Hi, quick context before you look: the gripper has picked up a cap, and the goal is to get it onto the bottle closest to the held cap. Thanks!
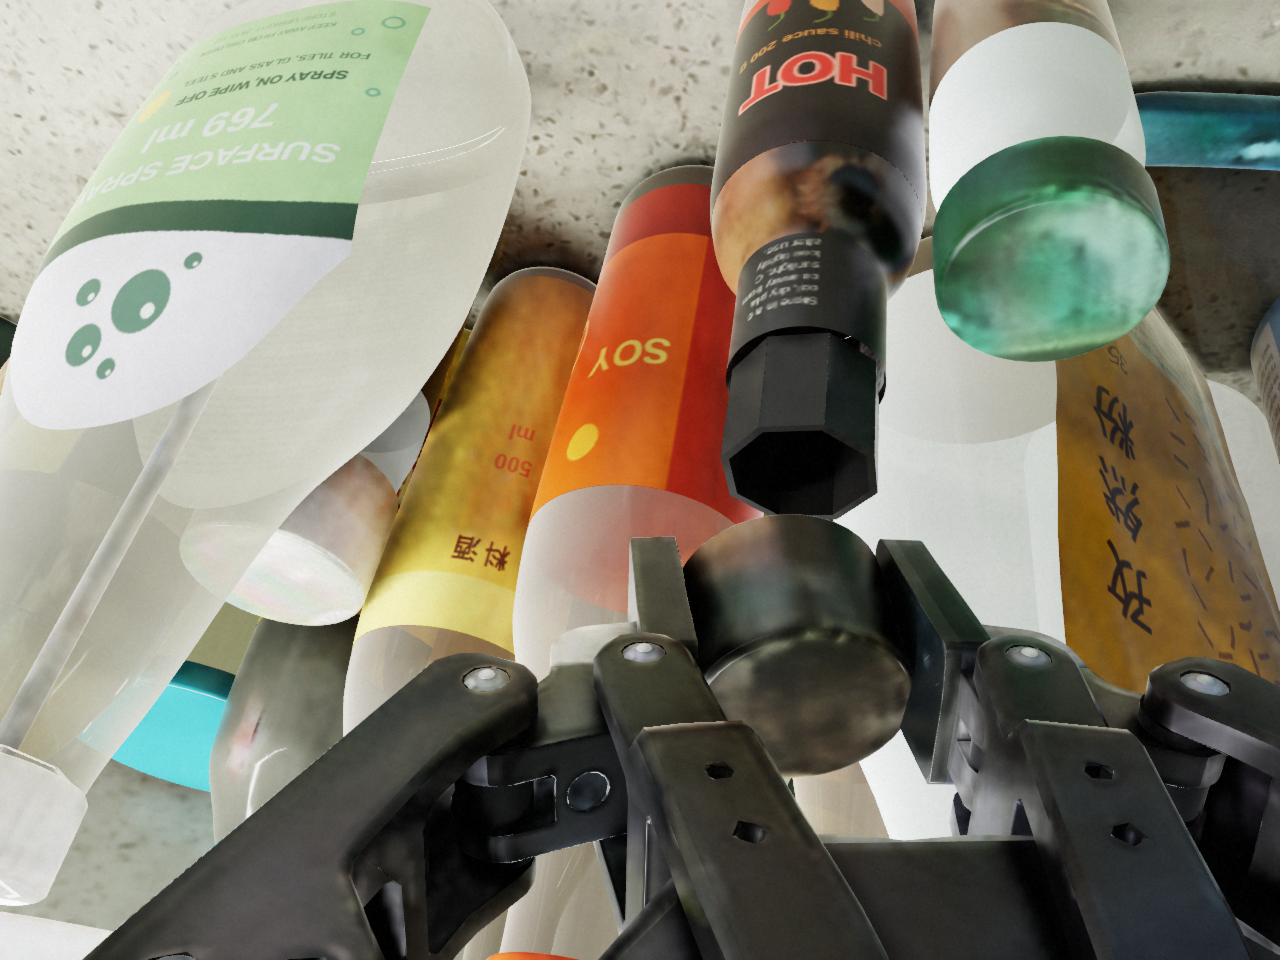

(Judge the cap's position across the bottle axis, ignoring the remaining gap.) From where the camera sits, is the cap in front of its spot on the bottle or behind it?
behind
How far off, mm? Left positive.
2.2 mm
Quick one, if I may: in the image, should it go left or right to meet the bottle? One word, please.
right
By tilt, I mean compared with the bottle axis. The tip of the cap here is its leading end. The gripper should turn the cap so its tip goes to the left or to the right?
So the tip goes to the right.
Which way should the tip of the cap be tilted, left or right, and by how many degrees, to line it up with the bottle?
Right, 11 degrees
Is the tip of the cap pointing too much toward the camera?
No
